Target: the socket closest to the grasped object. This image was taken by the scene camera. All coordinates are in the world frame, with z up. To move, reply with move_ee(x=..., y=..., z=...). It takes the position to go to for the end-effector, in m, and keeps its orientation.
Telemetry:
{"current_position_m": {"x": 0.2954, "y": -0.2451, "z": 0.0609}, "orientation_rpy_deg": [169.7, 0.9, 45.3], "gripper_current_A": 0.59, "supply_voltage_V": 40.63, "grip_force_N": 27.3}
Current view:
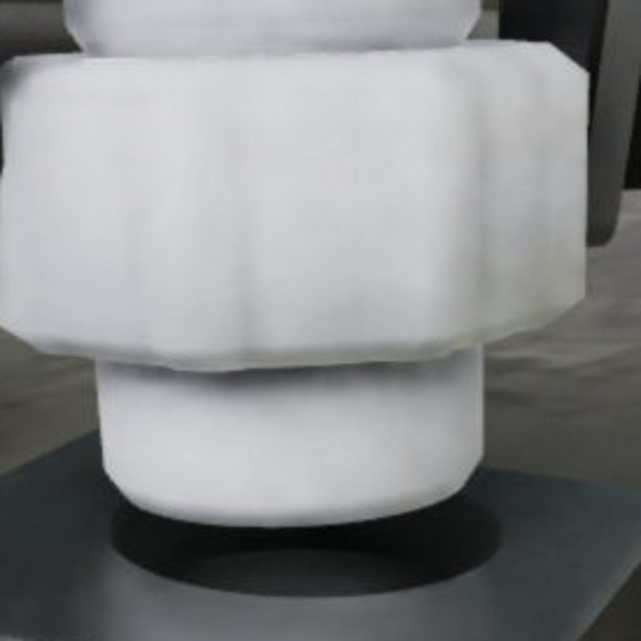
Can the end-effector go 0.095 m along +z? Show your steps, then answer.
Now at {"x": 0.2954, "y": -0.2451, "z": 0.0609}
Move by {"x": 0.0000, "y": 0.0000, "z": 0.0950}
x: 0.2954 + 0.0000 = 0.2954
y: -0.2451 + 0.0000 = -0.2451
z: 0.0609 + 0.0950 = 0.1559
=> move_ee(x=0.2954, y=-0.2451, z=0.1559)
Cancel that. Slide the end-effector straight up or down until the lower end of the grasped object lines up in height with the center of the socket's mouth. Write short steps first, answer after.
Now at {"x": 0.2954, "y": -0.2451, "z": 0.0609}
Move by {"x": 0.0000, "y": 0.0000, "z": -0.0041}
x: 0.2954 + 0.0000 = 0.2954
y: -0.2451 + 0.0000 = -0.2451
z: 0.0609 - 0.0041 = 0.0568
=> move_ee(x=0.2954, y=-0.2451, z=0.0568)
